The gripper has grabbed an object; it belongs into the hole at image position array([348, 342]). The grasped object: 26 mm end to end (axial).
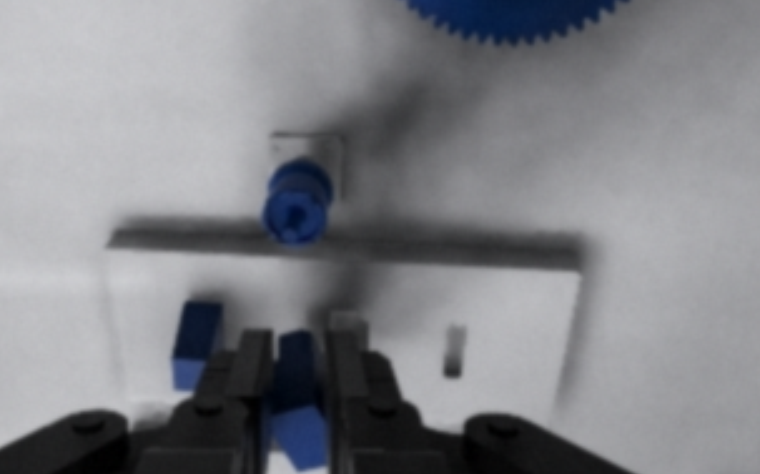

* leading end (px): [305, 353]
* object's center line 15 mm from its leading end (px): [305, 401]
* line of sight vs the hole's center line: 37°
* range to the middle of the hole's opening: 18.4 cm
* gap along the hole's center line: 6.4 mm
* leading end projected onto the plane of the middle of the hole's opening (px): [308, 337]
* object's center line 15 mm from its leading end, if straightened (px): [299, 393]
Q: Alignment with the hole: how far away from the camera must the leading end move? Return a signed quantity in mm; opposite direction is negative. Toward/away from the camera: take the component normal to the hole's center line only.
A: +0.2
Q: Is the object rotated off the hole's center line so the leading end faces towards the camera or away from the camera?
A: towards
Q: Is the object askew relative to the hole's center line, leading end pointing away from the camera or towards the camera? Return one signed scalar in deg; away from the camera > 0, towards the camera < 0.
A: -8
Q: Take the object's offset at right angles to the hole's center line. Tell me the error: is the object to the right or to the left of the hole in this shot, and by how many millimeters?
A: To the left, 10.5 millimeters
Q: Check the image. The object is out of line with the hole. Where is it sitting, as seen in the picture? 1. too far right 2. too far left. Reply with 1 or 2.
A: 2
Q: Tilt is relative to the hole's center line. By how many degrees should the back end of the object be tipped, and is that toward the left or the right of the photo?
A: 6°, toward the left.
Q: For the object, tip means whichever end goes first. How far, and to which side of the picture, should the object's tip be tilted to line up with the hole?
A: 6° to the right
